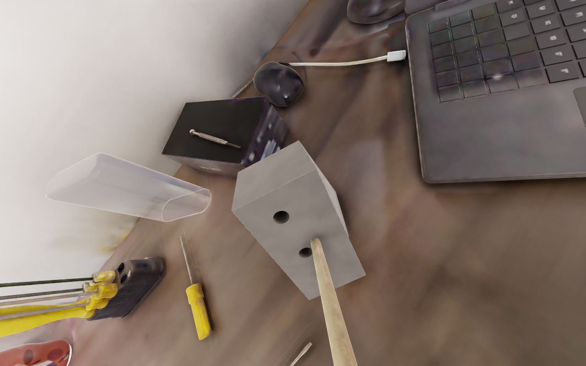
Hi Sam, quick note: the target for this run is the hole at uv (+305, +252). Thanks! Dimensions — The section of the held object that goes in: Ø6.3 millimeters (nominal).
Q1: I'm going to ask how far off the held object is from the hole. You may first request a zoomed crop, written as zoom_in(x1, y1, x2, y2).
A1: zoom_in(250, 200, 350, 300)
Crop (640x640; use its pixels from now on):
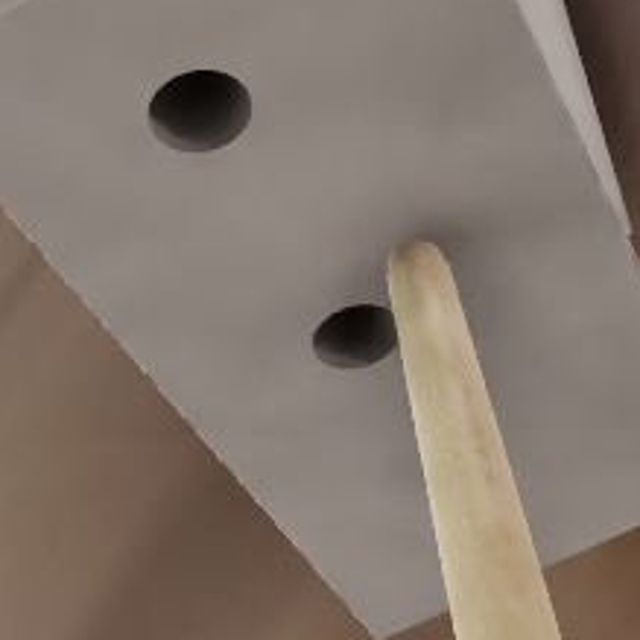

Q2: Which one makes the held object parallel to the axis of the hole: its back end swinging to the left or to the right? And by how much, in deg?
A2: 4 degrees right

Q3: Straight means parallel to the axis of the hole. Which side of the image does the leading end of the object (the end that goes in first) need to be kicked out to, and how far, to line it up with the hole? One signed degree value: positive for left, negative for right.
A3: 4°

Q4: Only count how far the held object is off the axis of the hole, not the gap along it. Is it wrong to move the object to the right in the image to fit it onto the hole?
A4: Yes

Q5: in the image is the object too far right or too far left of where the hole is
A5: too far right

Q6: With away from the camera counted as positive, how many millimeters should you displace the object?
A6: 8.9 mm

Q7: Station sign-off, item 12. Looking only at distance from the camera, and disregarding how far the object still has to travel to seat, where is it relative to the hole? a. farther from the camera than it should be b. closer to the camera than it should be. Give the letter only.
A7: b
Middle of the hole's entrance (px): (356, 337)
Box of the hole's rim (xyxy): [312, 304, 401, 368]
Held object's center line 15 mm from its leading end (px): (448, 397)
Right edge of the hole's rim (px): (400, 323)
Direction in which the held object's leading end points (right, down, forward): [-0.09, -0.50, 0.86]

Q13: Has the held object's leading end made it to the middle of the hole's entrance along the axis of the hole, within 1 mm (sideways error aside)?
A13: Yes
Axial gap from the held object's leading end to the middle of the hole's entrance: 0.05 cm
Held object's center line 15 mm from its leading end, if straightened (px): (462, 394)
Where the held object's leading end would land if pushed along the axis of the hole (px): (411, 249)
